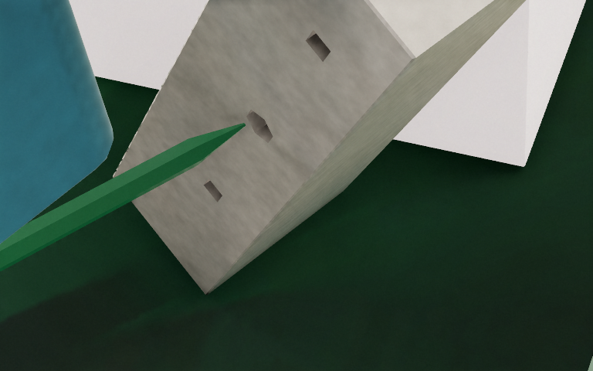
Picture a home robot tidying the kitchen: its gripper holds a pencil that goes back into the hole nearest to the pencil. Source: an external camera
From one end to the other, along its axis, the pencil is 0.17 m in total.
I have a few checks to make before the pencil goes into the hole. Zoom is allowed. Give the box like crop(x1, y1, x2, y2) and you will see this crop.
crop(150, 60, 300, 210)
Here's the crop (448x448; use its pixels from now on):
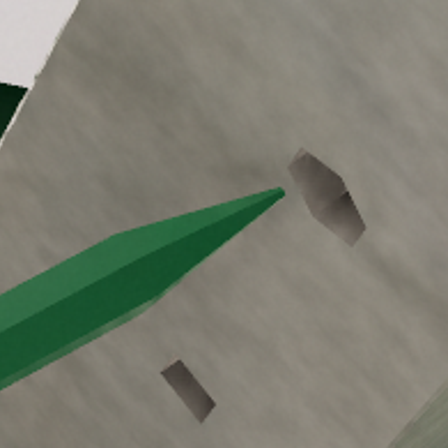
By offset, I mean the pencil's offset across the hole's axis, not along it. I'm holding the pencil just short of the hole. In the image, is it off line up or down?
up
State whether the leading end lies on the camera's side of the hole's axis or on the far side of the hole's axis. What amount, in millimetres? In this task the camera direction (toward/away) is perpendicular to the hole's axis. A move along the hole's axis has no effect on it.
Far side, 2.3 mm
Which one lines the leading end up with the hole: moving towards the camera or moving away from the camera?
Towards
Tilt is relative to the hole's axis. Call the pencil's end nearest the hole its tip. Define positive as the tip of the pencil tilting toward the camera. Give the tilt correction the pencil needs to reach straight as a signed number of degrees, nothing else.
9
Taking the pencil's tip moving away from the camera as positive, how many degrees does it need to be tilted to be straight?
-9°
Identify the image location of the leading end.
(281, 192)
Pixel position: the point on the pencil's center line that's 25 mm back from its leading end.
(53, 314)
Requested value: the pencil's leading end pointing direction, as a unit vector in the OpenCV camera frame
[0.73, -0.42, 0.55]
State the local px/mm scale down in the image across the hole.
11.9
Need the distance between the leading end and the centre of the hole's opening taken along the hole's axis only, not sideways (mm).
2.1 mm
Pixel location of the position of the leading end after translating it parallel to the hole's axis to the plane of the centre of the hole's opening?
(300, 178)
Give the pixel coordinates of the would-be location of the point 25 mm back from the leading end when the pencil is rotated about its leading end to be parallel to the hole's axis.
(55, 355)
